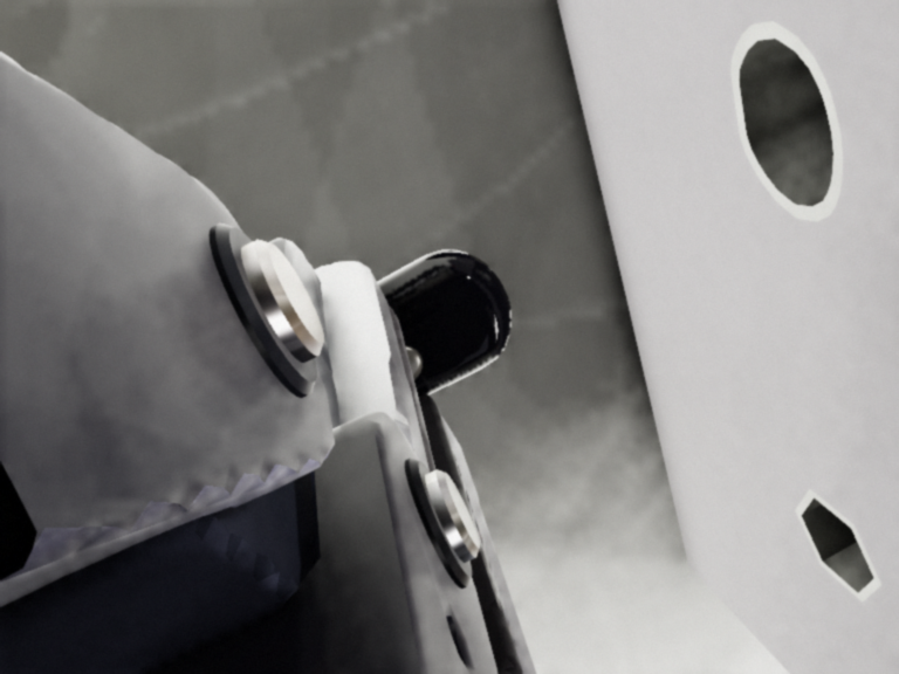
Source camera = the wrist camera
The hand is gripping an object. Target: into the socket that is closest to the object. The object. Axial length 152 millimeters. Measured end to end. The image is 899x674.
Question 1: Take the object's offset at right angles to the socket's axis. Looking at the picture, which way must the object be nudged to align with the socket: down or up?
Up
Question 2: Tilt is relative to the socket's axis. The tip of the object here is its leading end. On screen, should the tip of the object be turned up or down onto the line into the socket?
down
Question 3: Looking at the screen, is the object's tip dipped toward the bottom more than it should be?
No
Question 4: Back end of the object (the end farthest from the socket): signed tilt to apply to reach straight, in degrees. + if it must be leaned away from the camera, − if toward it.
-10°
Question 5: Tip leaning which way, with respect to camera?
Toward the camera.
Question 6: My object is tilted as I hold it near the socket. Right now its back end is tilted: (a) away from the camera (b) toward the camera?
a
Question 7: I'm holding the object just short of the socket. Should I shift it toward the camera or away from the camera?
I should shift it toward the camera.
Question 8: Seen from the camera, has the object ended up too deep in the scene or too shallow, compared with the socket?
Too deep
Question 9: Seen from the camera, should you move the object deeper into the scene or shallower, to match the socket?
Shallower
